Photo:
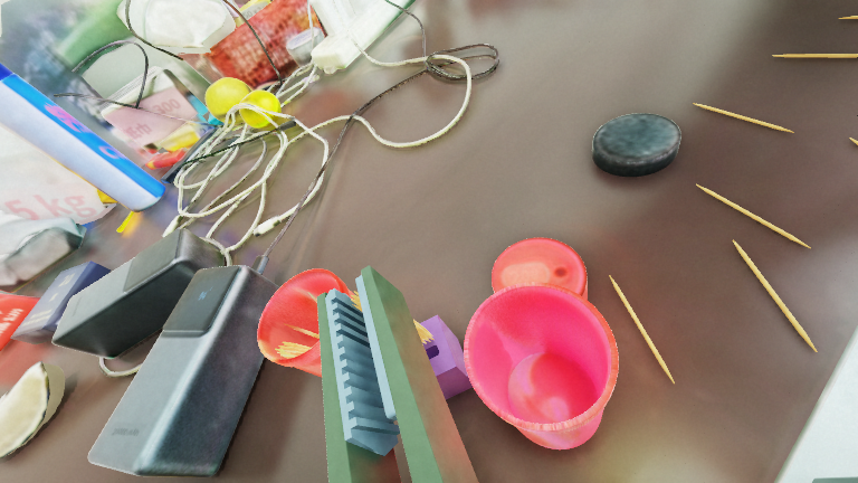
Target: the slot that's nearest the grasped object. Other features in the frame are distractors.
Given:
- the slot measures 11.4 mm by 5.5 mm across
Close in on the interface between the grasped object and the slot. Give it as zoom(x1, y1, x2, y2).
zoom(370, 290, 490, 410)
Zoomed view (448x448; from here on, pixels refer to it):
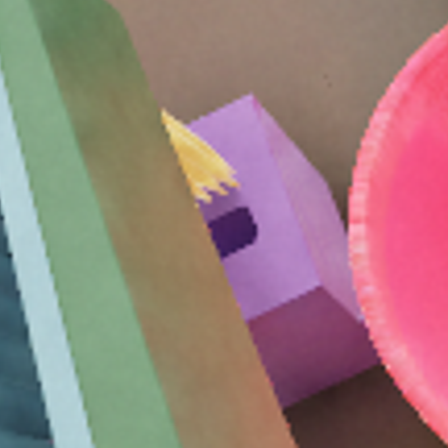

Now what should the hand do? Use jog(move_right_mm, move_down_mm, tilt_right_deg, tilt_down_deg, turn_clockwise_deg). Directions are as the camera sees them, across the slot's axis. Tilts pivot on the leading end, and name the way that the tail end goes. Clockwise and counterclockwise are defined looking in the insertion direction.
jog(-0.5, 4.8, 3, -2, 1)

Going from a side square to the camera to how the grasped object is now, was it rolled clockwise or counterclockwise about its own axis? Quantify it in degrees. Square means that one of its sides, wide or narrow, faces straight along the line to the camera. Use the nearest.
32° clockwise
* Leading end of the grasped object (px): [211, 195]
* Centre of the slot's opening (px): [216, 239]
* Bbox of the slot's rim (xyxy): [172, 202, 261, 277]
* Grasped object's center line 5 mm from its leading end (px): [195, 184]
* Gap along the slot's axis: 3.4 mm
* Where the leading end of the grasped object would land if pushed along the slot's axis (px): [220, 203]
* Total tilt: 4°
